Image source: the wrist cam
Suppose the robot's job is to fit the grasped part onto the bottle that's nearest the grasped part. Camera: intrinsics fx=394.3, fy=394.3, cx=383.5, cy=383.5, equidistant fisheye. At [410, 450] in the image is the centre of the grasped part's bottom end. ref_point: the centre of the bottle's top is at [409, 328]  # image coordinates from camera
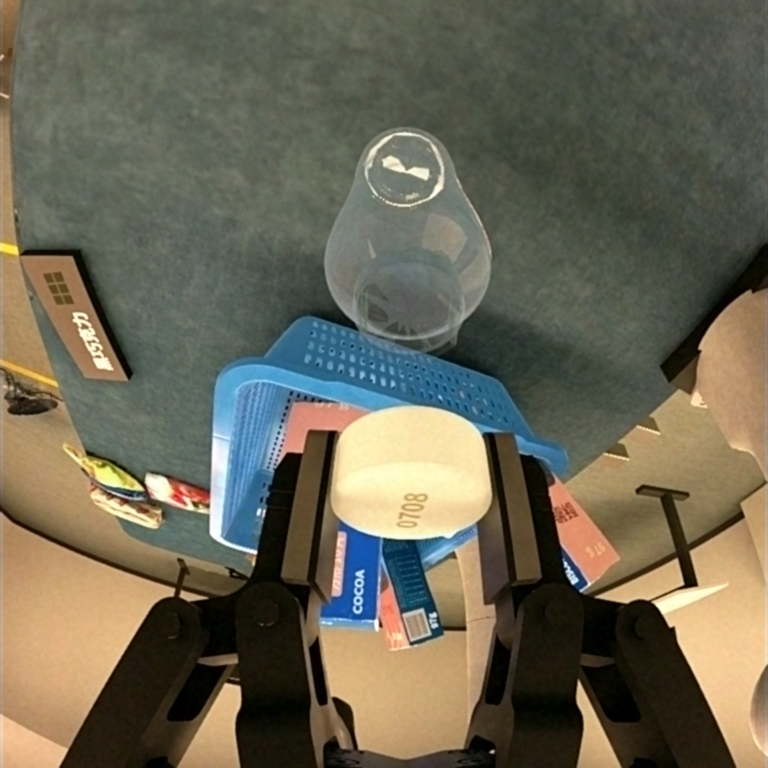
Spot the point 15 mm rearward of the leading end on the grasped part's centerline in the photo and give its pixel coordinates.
[411, 506]
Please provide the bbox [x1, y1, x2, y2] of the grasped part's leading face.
[336, 402, 483, 486]
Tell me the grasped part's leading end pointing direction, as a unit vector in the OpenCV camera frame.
[0.03, -0.72, 0.69]
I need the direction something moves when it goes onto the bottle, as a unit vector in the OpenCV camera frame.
[0.04, -0.72, 0.69]
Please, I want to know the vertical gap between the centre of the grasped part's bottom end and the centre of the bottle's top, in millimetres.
34.5 mm
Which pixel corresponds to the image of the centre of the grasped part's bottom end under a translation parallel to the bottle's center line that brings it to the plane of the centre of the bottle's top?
[409, 355]
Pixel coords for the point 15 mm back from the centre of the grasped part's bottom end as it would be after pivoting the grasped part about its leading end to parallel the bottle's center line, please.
[410, 506]
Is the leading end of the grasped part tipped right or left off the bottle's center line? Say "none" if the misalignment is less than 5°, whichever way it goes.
none
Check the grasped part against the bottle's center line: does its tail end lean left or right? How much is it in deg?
right, 1°
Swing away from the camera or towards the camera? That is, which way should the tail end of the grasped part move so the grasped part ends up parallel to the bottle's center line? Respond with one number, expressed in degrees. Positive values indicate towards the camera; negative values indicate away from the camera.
0
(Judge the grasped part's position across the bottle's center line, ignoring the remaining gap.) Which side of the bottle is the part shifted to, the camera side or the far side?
The far side, 10.5 mm.
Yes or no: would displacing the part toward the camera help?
Yes
